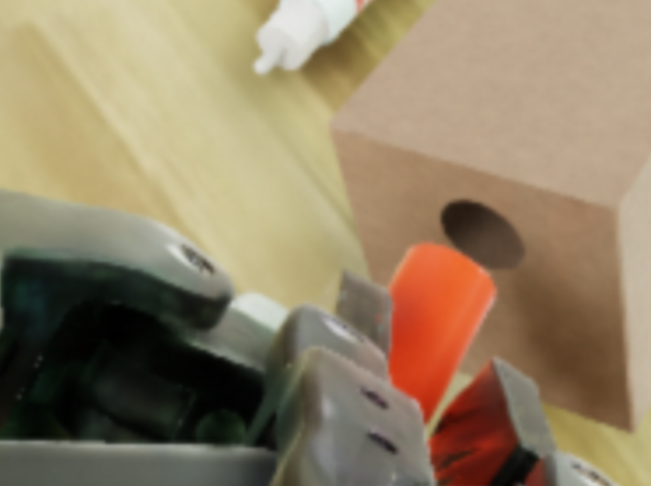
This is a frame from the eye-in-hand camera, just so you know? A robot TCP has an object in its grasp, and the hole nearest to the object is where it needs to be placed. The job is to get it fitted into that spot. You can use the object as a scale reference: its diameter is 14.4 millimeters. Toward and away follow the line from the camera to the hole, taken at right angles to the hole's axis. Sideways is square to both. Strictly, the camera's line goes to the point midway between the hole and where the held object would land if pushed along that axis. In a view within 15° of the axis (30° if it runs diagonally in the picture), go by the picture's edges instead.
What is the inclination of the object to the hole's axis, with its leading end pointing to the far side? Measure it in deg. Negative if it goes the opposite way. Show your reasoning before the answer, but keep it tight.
If it were straight, the object would be seen about 58° from end-on
It's seen about 64° from end-on
Its tail end leans 64 - 58 = 6° to the far side, so its leading end points to the near side
Answer: -6
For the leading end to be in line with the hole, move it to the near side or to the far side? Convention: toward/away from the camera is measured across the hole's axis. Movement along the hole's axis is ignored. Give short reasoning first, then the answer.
Leading end at [451, 273], hole at [482, 235]
Gap along the axis ≈ 14.5 mm
Pushed straight in, it lands at [498, 208]
Its miss has a component of 32.0 px to the near side
Scale that way ≈ 3.68 px/mm
Offset = 32.0 / 3.68 = 8.7 mm
Answer: Far side
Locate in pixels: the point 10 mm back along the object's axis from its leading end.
[422, 328]
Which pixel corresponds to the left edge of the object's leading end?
[409, 248]
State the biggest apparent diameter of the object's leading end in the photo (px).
98 px
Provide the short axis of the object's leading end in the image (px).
43 px
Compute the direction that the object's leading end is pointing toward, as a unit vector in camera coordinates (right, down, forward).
[0.40, -0.79, 0.47]
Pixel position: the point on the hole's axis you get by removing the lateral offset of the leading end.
[436, 300]
